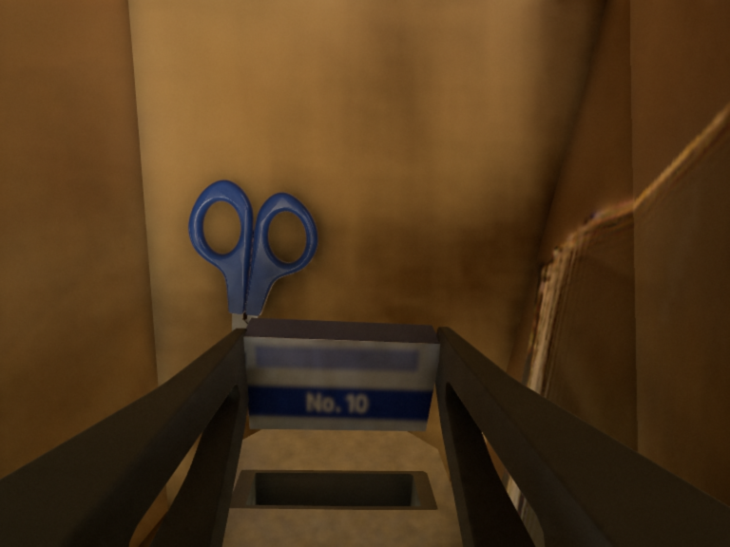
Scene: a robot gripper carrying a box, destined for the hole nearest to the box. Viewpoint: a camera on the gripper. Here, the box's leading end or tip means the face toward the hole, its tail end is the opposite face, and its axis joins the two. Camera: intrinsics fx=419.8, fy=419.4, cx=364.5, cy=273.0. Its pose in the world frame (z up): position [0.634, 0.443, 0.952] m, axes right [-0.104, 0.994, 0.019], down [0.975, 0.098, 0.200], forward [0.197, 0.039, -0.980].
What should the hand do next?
Tilt the box's tail end 4° away from the camera, pivoting on its leading end. Shift the box 3.2 mm away from the camera. Then slide it straight in.
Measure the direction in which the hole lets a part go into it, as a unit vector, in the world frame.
[1.00, 0.05, 0.00]
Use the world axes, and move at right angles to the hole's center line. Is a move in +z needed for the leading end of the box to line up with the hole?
No
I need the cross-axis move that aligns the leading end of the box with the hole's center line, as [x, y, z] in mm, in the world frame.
[0.0, -0.5, -3.1]
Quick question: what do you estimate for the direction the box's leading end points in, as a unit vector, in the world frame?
[1.00, 0.04, -0.08]
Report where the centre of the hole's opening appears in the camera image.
[334, 488]
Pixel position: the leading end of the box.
[339, 417]
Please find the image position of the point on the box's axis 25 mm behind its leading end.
[343, 338]
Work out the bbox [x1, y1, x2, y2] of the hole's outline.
[245, 472, 421, 506]
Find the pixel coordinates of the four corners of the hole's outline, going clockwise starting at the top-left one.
[255, 472], [412, 473], [421, 506], [245, 506]
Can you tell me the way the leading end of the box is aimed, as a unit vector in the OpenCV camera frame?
[-0.06, 0.96, 0.27]
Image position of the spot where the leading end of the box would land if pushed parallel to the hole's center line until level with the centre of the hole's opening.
[335, 496]
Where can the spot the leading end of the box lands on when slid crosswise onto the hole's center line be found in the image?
[338, 411]
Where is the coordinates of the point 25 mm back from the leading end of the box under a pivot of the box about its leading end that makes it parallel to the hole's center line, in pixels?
[342, 335]
